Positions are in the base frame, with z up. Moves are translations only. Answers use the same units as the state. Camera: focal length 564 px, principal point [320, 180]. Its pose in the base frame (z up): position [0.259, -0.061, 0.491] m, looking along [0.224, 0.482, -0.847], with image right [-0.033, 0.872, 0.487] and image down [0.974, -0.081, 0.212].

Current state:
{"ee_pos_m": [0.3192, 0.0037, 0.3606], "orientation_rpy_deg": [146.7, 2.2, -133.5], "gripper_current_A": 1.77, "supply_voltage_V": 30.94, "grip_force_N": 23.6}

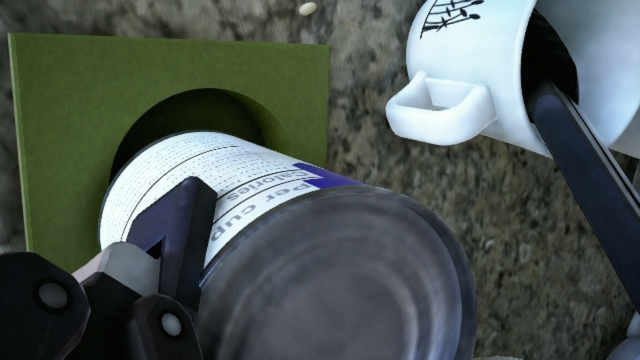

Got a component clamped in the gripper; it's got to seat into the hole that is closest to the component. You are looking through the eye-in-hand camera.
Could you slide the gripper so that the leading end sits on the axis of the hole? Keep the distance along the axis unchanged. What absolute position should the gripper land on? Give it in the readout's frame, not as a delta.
[0.3051, 0.0097, 0.3606]
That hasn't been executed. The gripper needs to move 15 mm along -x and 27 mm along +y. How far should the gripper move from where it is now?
[-0.0150, 0.0270, 0.0000]
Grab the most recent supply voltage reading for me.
30.94 V
